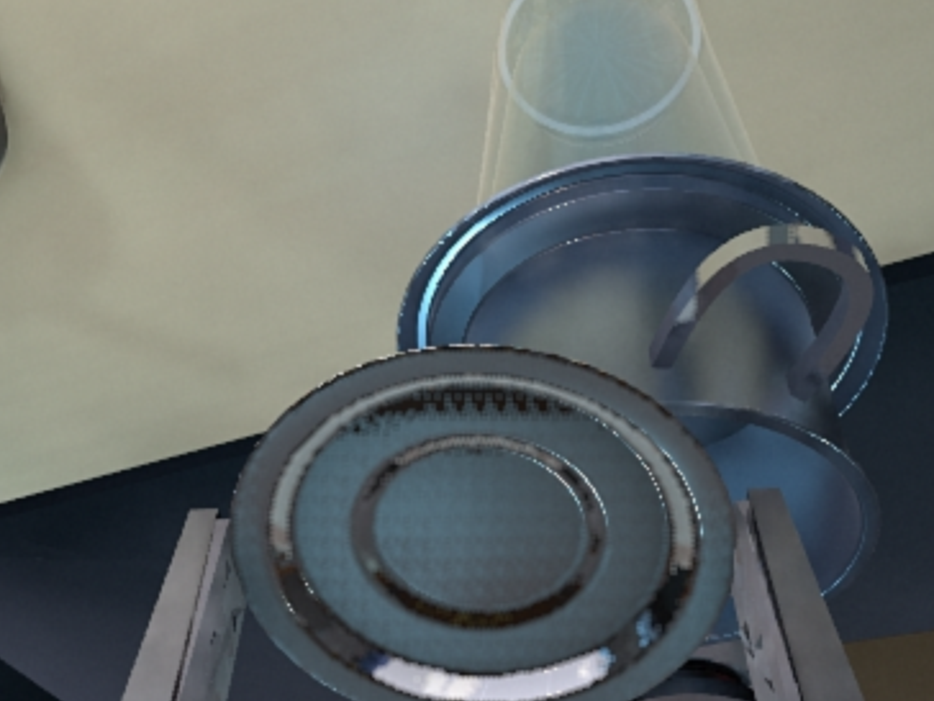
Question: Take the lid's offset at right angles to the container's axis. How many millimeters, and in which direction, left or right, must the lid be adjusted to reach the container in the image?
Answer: 27.7 mm, right

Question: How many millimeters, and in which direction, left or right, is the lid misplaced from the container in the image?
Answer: 27.7 mm, left

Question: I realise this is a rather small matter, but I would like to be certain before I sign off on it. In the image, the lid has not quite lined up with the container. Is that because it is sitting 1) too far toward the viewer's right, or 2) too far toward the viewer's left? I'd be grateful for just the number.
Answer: 2

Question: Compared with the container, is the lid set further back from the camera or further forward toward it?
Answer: Further forward

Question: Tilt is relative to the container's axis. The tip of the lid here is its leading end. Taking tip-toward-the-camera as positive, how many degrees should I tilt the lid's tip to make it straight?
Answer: 14 degrees

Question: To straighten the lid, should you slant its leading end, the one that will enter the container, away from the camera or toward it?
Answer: toward

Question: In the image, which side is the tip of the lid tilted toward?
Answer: Left

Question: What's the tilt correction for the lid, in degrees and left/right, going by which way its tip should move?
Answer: 2° right

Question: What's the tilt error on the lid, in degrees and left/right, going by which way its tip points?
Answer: 2° left
